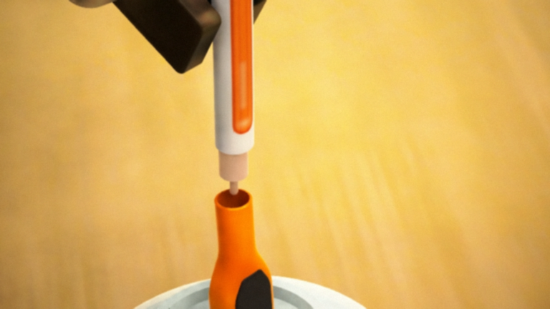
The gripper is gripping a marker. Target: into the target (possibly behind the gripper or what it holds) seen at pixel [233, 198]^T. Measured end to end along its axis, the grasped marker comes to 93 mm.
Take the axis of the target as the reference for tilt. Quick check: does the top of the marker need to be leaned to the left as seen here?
Yes.
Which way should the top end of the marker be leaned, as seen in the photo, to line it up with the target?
Left
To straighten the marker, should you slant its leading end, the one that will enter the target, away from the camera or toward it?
toward
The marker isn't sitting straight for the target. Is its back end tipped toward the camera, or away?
Toward
